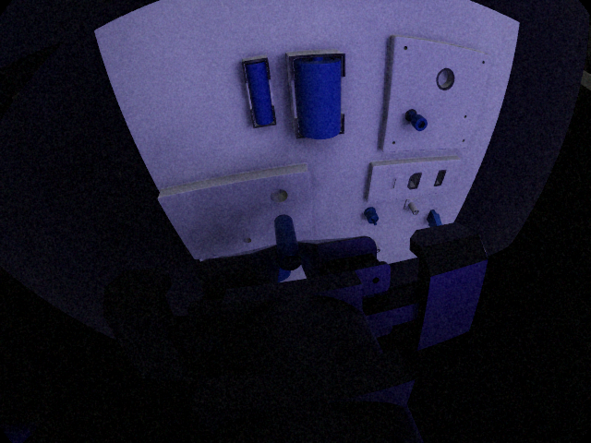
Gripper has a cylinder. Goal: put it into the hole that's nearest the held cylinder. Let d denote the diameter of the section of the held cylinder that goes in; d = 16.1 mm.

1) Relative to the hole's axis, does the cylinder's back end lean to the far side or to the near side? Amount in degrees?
Near side, 10.9°

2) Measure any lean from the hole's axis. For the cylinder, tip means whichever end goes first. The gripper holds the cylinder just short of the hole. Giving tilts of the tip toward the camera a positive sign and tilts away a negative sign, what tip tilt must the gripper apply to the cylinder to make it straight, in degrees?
+10.9°

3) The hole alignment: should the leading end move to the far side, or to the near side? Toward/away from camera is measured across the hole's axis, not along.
Far side

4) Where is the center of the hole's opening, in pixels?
(278, 196)

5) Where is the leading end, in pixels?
(283, 221)

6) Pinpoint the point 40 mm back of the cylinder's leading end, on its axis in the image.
(288, 254)

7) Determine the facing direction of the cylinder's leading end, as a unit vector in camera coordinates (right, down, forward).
[-0.13, -0.58, 0.80]

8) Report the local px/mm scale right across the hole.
1.0

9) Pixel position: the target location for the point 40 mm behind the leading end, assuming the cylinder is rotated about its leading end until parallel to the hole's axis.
(288, 260)

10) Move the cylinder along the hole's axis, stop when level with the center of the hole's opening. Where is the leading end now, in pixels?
(279, 194)
